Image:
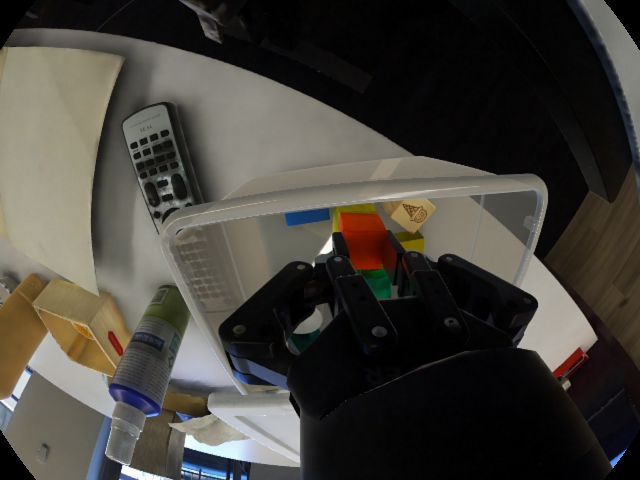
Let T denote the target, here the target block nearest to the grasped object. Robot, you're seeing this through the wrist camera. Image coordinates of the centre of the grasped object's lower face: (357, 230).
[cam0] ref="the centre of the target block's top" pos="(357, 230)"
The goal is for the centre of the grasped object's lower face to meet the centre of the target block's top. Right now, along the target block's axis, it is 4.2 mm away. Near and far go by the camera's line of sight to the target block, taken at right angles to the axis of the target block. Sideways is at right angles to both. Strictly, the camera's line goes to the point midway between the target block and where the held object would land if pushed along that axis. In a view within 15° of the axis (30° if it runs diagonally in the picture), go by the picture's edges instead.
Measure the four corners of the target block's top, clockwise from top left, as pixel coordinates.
(338, 212), (378, 212), (374, 246), (336, 247)

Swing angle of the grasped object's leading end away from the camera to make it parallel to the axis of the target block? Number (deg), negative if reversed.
0

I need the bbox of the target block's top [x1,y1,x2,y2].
[336, 212, 378, 247]

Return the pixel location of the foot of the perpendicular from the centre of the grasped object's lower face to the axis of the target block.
(358, 233)

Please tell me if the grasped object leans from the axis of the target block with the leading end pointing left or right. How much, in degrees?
right, 1°

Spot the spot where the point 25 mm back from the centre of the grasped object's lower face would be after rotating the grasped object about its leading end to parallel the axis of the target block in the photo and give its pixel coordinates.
(364, 248)

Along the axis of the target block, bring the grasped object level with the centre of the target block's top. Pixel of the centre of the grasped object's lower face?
(356, 228)

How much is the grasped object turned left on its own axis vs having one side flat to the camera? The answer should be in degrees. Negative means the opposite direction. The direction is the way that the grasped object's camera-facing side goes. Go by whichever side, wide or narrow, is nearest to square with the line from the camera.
-24

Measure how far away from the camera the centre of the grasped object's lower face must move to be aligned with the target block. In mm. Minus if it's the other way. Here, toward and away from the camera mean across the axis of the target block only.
2.2

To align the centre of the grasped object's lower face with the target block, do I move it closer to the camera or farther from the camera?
farther

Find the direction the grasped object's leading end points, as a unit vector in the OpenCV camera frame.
[-0.06, -0.52, 0.85]

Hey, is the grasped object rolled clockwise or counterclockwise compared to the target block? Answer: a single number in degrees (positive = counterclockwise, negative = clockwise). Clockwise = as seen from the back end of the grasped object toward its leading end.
-2

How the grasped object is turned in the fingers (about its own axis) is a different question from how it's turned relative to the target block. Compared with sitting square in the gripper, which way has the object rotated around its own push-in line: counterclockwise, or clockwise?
It has rotated clockwise, by 3 degrees.

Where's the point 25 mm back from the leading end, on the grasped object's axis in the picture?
(364, 249)

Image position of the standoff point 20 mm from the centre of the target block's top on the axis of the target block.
(363, 243)

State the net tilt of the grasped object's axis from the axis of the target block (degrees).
1°
